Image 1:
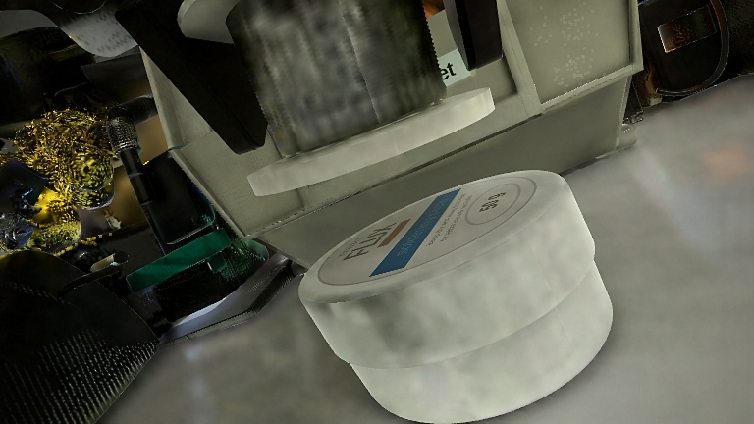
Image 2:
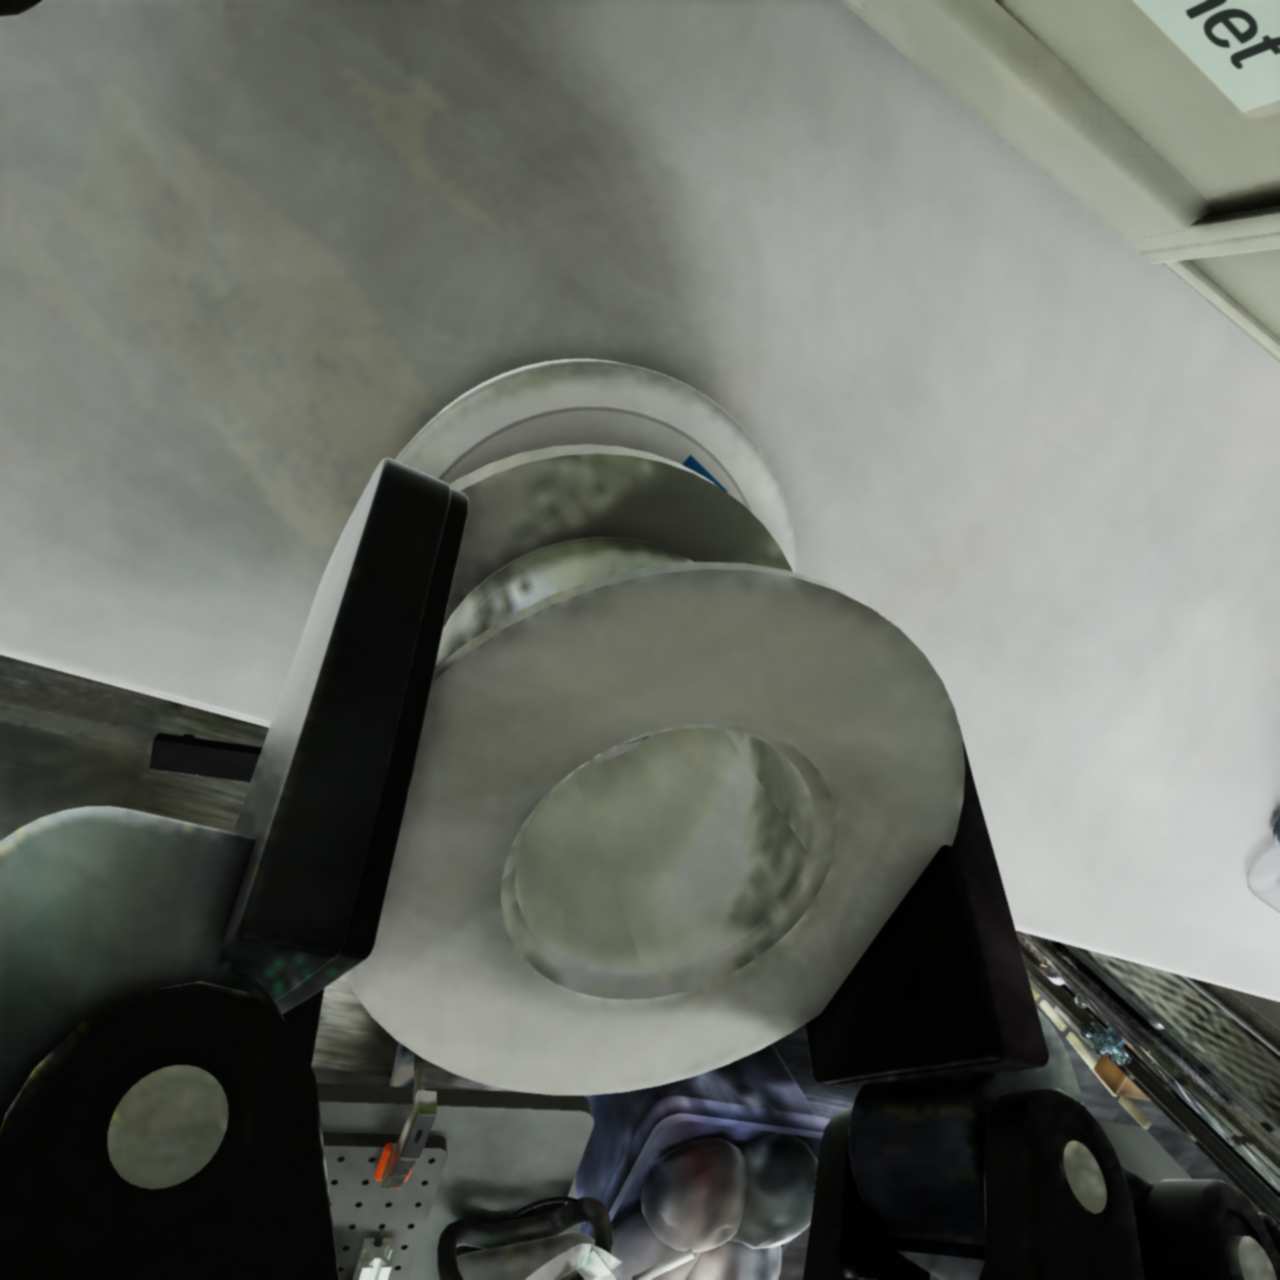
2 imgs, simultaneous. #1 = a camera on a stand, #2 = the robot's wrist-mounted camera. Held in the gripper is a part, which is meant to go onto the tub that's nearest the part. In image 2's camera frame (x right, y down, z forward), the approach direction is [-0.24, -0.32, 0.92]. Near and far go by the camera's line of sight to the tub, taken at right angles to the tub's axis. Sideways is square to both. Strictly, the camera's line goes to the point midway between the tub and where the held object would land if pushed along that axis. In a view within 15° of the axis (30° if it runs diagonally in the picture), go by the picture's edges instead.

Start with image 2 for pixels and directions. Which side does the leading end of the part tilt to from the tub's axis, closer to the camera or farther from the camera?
closer

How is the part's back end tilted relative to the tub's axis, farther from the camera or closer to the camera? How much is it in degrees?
7° farther

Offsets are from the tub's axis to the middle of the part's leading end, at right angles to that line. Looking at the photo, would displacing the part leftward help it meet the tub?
No
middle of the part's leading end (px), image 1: [371, 148]
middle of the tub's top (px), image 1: [421, 223]
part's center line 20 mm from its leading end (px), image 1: [339, 58]
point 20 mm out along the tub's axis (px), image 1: [386, 144]
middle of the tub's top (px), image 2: [588, 604]
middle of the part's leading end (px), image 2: [584, 671]
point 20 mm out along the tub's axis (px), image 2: [619, 650]
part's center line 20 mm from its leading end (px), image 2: [632, 763]
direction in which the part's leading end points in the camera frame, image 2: [-0.29, -0.41, 0.87]
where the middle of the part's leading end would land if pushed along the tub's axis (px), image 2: [558, 620]
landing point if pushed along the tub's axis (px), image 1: [408, 231]

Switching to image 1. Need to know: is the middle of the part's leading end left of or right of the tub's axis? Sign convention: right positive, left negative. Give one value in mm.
-3.4

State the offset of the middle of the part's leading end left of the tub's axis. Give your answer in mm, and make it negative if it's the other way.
3.4
